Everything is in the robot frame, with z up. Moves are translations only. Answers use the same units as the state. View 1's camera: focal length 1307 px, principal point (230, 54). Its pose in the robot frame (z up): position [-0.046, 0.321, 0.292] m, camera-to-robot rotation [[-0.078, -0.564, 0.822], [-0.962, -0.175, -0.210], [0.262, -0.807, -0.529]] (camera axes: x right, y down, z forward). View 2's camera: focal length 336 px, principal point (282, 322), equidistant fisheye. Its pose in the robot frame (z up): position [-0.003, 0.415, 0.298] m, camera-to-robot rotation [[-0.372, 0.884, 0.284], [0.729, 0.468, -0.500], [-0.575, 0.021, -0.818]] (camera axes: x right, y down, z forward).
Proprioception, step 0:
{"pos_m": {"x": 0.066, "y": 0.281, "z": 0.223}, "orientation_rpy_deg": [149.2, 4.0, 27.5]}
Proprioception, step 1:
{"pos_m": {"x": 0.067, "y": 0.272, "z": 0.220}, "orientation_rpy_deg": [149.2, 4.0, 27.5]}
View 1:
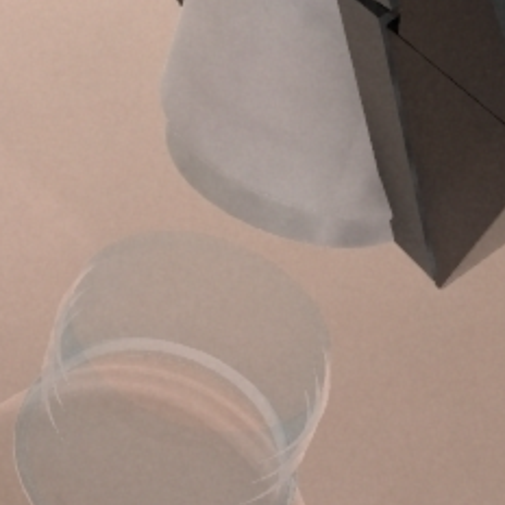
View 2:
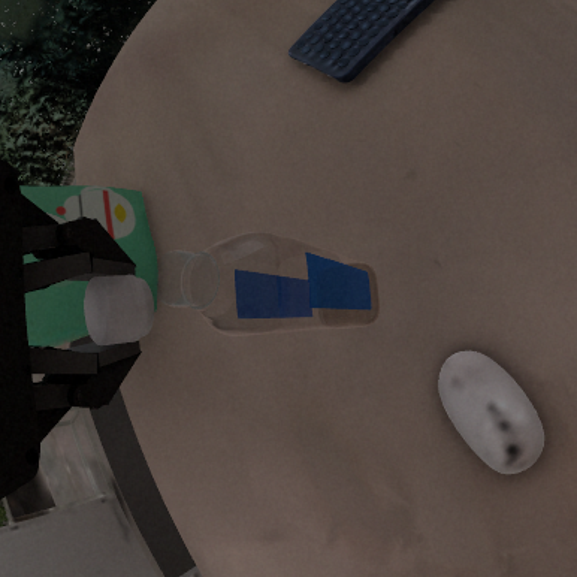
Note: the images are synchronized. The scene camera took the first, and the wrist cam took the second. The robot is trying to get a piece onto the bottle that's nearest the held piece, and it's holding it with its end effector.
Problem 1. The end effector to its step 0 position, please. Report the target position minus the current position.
{"x": -0.001, "y": 0.009, "z": 0.003}

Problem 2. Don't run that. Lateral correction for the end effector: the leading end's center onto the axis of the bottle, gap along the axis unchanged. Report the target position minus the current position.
{"x": -0.020, "y": 0.010, "z": 0.000}

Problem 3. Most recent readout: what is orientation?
[149.2, 4.0, 27.5]

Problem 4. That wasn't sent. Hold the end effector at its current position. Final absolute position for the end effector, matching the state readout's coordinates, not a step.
{"x": 0.067, "y": 0.272, "z": 0.220}
